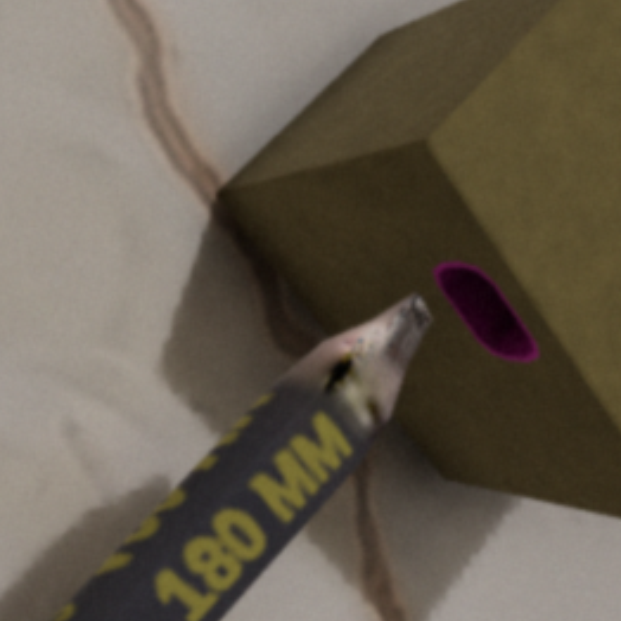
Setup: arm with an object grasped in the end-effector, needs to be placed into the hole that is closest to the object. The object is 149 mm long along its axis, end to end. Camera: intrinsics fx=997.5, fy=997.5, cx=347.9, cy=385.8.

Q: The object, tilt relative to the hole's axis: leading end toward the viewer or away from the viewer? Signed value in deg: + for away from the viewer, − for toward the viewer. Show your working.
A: If it were straight, the object would be seen about 64° from end-on
It's seen about 65° from end-on
Its back end leans 65 - 64 = 1° away from the viewer, so its leading end points toward the viewer
So: -1
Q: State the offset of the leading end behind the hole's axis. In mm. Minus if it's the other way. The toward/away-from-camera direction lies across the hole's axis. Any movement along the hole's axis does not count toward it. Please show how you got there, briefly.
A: Leading end at [422, 306], hole at [485, 313]
Gap along the axis ≈ 11.4 mm
Pushed straight in, it lands at [478, 243]
Its miss has a component of 48.8 px toward the viewer
Scale that way ≈ 3.94 px/mm
Offset = 48.8 / 3.94 = 12.4 mm
So: -12.4
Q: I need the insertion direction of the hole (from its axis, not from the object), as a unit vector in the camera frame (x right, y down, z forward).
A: [0.62, -0.71, 0.34]
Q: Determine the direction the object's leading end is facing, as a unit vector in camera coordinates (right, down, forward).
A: [0.64, -0.70, 0.32]
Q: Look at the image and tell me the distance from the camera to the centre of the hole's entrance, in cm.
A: 13.4 cm
